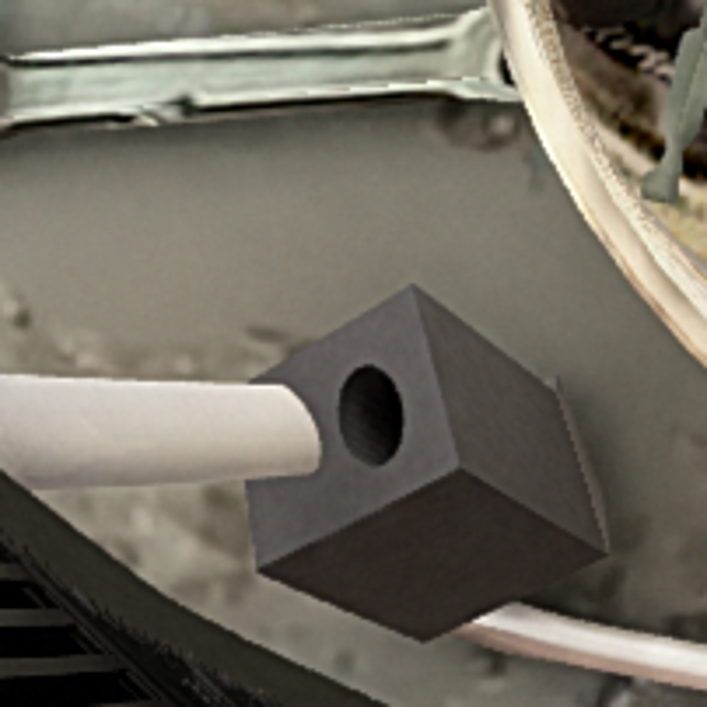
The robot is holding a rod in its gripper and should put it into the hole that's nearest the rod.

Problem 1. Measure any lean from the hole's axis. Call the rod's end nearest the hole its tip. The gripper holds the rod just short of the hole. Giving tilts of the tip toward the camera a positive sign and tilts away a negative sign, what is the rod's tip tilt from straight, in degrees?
-17.3°
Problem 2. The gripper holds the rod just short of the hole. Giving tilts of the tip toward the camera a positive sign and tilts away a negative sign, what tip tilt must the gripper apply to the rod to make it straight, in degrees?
+17.3°
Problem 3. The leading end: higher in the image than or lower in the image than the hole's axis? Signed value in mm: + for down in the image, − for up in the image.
+6.9
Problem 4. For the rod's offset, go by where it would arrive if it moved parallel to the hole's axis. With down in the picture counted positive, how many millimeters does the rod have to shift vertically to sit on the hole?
-6.9 mm
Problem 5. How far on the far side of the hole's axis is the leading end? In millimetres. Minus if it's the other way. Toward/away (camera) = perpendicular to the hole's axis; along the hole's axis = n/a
-2.5
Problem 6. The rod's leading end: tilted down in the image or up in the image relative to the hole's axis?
Up
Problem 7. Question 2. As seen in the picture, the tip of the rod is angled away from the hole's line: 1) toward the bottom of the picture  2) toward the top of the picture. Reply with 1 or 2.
2
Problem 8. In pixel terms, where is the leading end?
(295, 428)
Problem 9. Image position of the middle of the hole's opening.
(370, 415)
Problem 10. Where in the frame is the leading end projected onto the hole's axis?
(311, 378)
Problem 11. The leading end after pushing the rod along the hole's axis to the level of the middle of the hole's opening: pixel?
(355, 463)
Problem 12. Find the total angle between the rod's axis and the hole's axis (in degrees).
23.5 degrees
